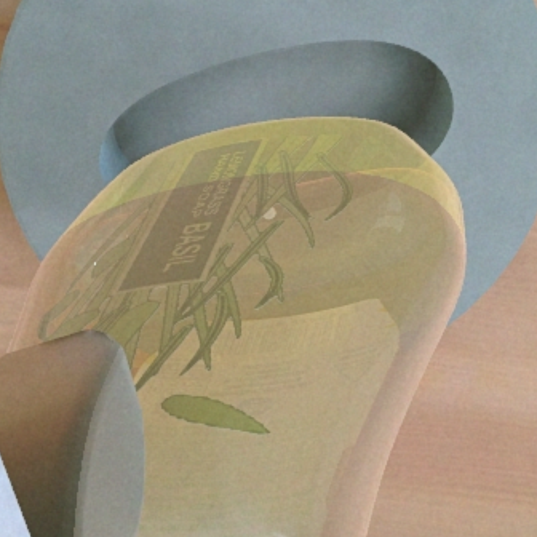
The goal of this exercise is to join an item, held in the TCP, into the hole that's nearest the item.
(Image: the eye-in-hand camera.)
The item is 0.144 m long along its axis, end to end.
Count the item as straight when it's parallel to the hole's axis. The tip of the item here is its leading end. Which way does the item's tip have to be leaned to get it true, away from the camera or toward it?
Away

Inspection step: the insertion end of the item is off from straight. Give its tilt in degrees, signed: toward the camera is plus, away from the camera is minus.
2.6°

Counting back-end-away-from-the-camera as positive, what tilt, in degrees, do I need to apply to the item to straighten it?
-2.6 degrees

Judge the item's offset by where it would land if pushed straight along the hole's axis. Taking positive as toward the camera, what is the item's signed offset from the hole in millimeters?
-4 mm

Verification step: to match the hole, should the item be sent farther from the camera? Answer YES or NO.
NO

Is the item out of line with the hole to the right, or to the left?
left

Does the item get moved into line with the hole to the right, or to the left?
right

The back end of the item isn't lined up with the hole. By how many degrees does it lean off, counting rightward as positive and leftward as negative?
-10.3°

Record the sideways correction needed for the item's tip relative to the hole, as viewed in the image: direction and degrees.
Left, 10.3°
